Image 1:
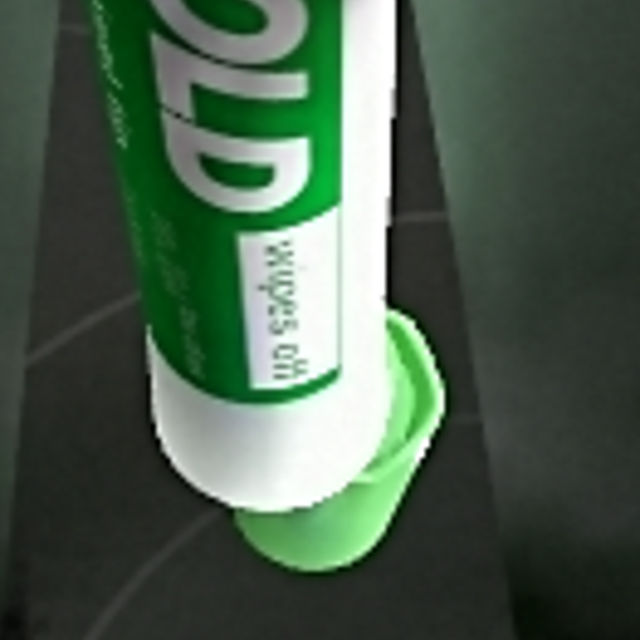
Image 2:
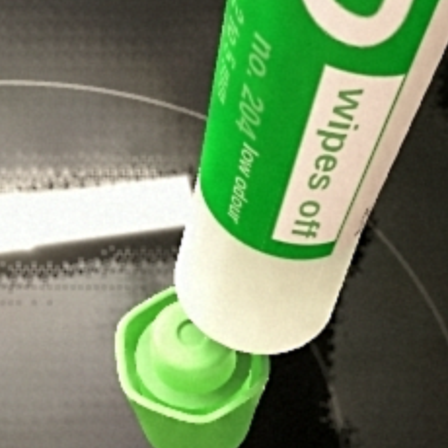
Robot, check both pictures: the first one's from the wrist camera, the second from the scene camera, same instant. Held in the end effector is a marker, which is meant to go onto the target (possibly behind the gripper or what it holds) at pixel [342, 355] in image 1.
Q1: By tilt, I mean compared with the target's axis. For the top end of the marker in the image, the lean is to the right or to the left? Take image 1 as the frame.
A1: left
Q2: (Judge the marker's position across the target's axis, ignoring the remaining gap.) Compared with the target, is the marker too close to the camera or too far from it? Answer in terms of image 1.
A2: Too close
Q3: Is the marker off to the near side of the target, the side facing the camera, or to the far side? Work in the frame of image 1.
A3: near
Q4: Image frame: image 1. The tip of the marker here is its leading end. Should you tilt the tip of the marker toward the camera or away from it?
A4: toward
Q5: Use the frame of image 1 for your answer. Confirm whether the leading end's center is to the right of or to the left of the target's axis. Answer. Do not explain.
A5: left
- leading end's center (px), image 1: (270, 402)
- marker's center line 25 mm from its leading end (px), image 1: (260, 254)
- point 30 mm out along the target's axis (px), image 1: (386, 144)
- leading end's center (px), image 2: (256, 285)
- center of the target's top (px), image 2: (193, 332)
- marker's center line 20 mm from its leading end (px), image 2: (289, 180)
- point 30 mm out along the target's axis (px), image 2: (185, 181)
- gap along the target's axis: 2.9 mm
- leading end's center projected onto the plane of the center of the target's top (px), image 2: (255, 297)
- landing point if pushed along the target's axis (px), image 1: (268, 419)
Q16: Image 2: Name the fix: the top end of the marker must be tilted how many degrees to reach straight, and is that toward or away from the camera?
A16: 3 degrees toward the camera
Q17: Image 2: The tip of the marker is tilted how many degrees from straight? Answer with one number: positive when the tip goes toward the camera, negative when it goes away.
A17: +3°
